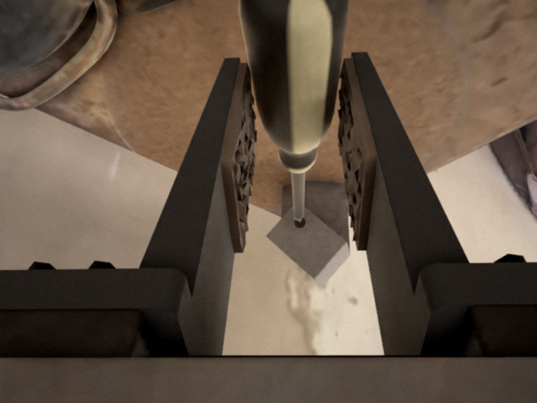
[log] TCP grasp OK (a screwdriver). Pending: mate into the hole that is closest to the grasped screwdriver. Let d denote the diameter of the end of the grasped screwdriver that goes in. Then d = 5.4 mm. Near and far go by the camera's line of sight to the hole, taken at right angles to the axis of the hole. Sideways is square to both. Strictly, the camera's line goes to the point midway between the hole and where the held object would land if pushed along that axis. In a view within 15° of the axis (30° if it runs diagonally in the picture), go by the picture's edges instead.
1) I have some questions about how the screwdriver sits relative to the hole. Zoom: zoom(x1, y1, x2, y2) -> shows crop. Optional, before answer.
zoom(240, 170, 340, 270)
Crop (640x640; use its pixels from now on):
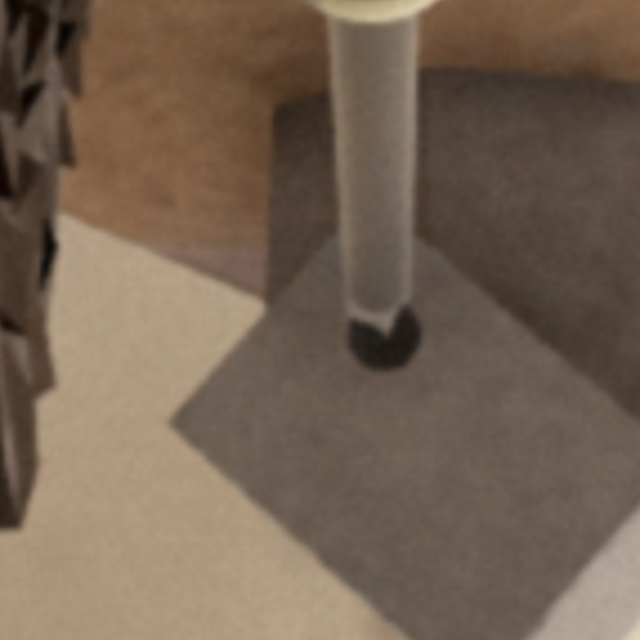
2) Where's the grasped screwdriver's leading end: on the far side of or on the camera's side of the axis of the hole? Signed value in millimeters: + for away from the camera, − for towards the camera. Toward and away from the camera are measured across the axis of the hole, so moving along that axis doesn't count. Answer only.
-1
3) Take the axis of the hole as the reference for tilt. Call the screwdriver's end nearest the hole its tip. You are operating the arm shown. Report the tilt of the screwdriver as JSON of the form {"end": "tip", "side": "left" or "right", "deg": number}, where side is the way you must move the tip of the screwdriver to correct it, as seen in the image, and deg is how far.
{"end": "tip", "side": "right", "deg": 7}
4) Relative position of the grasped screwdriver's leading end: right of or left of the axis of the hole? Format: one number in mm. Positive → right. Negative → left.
0
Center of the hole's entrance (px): [384, 334]
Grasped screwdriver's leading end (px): [378, 320]
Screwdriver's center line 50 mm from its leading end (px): [376, 151]
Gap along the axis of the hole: 7 mm
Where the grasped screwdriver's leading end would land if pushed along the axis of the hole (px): [389, 338]
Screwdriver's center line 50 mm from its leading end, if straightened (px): [279, 157]
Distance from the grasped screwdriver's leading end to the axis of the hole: 1 mm
